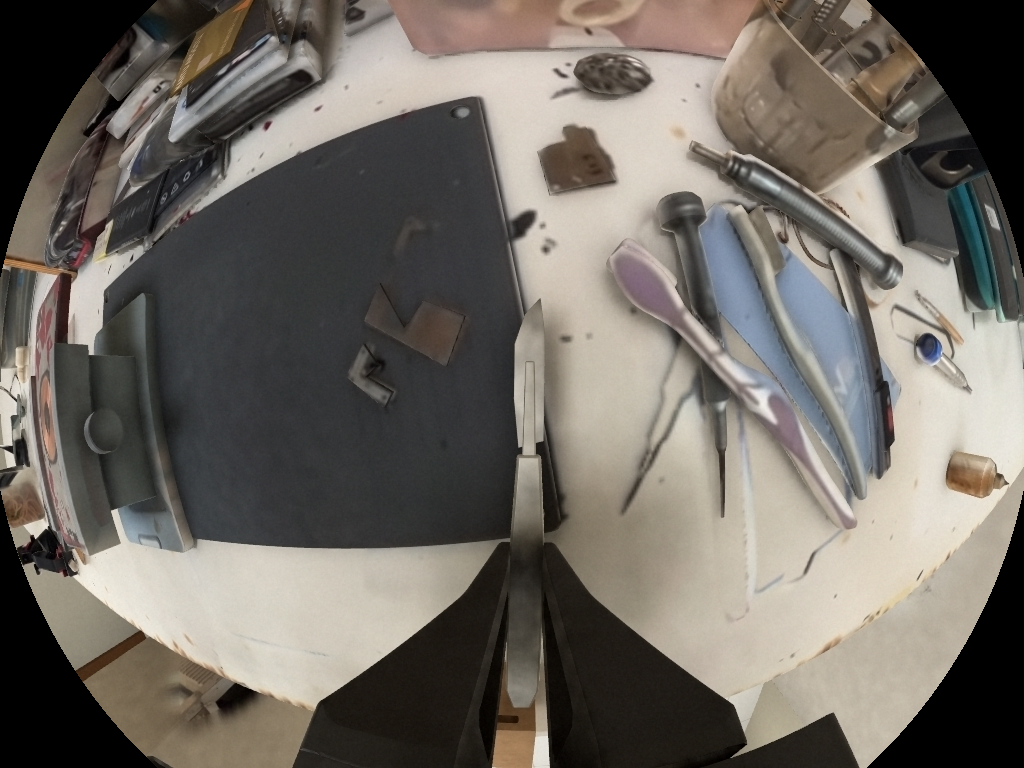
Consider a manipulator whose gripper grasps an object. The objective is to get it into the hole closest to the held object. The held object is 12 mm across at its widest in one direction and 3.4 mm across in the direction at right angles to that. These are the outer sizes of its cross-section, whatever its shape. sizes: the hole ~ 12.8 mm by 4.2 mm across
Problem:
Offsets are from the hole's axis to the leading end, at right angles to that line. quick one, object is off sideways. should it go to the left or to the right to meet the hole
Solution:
to the left
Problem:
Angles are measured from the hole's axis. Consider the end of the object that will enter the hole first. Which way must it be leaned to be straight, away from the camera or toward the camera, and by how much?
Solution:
Away from the camera, 4°
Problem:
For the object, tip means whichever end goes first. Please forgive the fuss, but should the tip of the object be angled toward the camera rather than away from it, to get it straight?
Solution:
No
